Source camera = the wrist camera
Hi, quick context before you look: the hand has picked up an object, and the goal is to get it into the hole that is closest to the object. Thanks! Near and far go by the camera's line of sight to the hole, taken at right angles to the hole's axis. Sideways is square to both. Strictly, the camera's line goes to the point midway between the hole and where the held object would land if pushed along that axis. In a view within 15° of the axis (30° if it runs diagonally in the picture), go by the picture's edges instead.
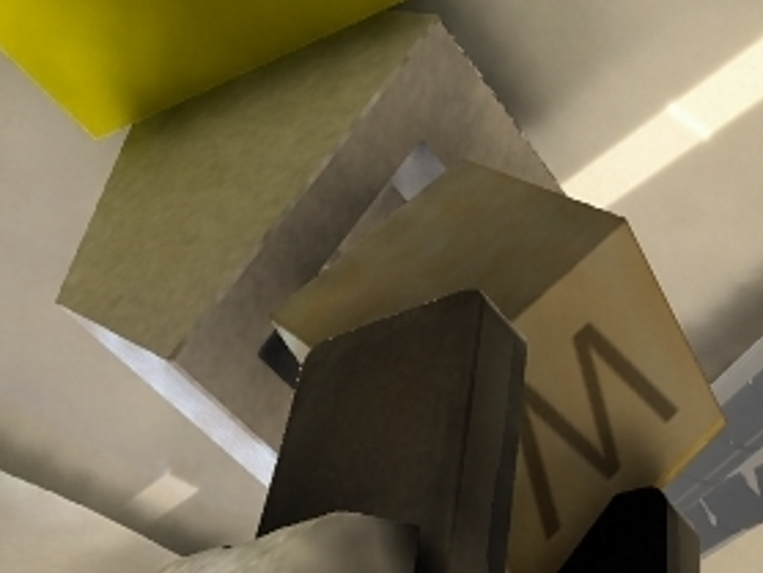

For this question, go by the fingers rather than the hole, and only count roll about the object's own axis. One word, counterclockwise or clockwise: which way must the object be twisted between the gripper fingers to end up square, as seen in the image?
counterclockwise

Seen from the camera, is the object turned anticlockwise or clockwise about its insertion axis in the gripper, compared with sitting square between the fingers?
Clockwise

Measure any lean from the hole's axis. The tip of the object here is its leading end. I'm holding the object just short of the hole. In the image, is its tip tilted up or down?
Up

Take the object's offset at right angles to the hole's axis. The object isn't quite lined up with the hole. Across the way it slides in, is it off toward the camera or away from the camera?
toward

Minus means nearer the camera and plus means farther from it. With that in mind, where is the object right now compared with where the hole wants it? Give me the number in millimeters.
-11 mm

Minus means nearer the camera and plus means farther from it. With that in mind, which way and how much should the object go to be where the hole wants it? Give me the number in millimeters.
+11 mm

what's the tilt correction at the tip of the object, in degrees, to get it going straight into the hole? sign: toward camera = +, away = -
+7°

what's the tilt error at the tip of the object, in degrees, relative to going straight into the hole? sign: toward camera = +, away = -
-7°

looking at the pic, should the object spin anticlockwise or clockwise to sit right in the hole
anticlockwise

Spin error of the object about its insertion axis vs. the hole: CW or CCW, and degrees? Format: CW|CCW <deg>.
CW 9

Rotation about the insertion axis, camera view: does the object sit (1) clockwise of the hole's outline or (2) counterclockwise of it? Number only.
1
